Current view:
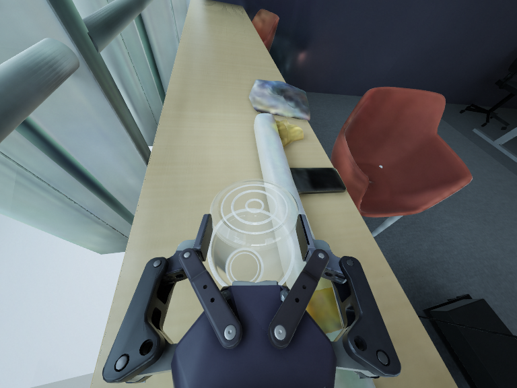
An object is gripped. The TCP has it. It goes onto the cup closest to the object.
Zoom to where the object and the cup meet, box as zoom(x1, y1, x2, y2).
zoom(160, 148, 400, 388)
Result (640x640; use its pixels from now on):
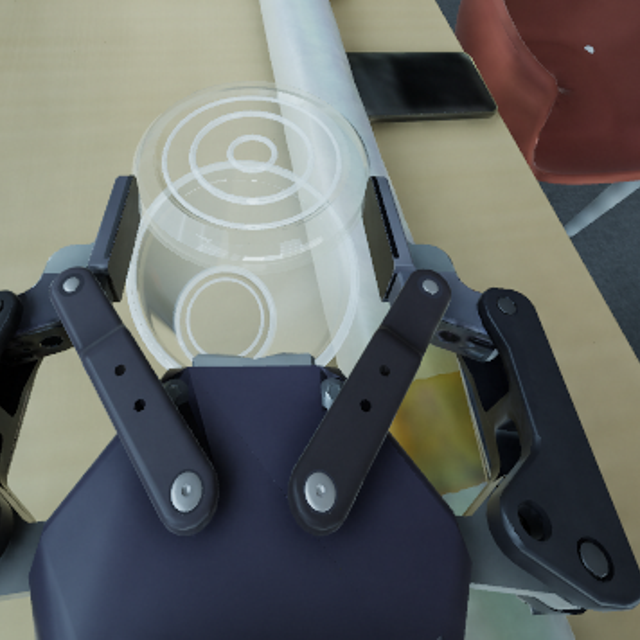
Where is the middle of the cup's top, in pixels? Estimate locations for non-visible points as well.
(247, 260)
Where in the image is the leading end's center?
(252, 166)
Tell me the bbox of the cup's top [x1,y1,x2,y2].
[125, 158, 360, 397]
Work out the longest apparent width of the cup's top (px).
241
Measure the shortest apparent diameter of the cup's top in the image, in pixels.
232
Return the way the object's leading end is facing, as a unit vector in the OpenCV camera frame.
[-0.02, 0.73, 0.68]
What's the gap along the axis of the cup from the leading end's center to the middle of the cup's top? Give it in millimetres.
15 mm
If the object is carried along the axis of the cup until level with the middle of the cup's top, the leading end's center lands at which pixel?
(248, 182)
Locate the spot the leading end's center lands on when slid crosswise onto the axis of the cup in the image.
(251, 248)
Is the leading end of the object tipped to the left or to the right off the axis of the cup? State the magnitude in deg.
10 deg right
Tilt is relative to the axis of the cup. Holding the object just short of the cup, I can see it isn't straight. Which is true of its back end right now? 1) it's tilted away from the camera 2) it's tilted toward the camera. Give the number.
1
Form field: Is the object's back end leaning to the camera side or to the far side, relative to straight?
The back end leans 11° to the far side.
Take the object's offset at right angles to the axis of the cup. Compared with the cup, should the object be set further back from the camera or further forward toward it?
Further forward
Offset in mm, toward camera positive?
-34 mm
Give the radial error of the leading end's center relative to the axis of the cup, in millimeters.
35
